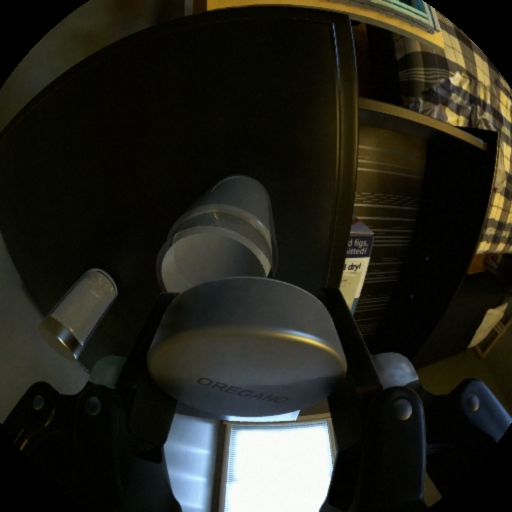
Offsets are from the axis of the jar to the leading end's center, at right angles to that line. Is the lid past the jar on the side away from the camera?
Yes
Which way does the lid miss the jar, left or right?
right
